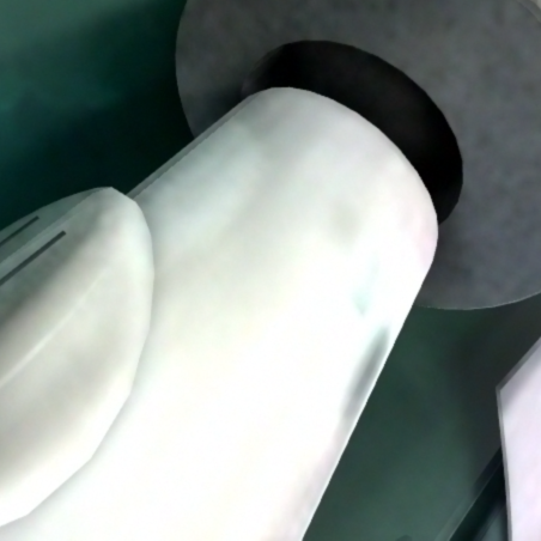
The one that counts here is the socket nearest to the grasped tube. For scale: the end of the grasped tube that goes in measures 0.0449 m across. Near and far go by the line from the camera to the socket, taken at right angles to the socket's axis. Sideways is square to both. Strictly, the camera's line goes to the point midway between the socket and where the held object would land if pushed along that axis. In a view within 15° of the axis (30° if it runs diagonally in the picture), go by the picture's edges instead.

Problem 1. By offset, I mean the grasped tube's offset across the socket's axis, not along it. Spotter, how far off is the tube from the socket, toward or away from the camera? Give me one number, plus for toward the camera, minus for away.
-5.4 mm
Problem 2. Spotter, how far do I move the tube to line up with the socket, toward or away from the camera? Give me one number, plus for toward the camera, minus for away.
+5.4 mm
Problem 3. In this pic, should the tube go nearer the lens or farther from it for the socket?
Nearer
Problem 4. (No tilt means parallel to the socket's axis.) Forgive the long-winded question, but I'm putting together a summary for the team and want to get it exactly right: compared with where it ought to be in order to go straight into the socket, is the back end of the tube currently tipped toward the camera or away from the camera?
Away
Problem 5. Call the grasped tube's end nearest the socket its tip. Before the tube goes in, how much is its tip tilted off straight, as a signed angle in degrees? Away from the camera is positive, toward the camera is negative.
-6°
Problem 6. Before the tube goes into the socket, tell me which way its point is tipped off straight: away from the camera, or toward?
Toward
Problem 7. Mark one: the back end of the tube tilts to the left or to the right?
left
